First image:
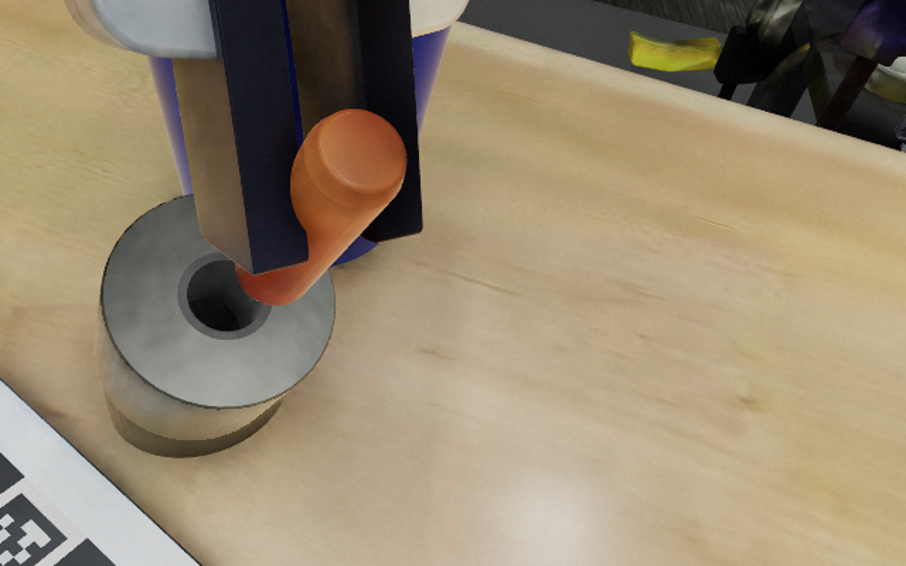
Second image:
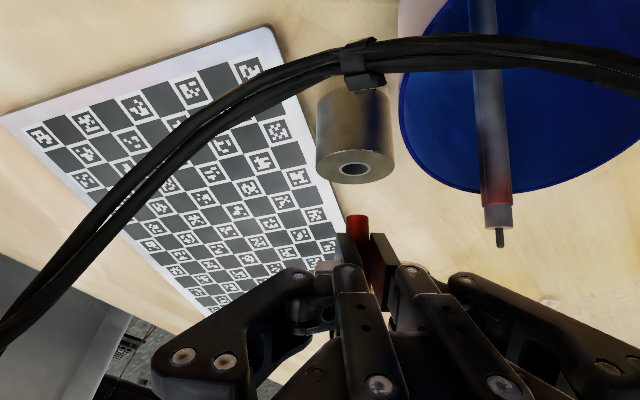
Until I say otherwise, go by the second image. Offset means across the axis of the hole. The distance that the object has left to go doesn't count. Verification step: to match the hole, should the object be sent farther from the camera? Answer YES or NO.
NO
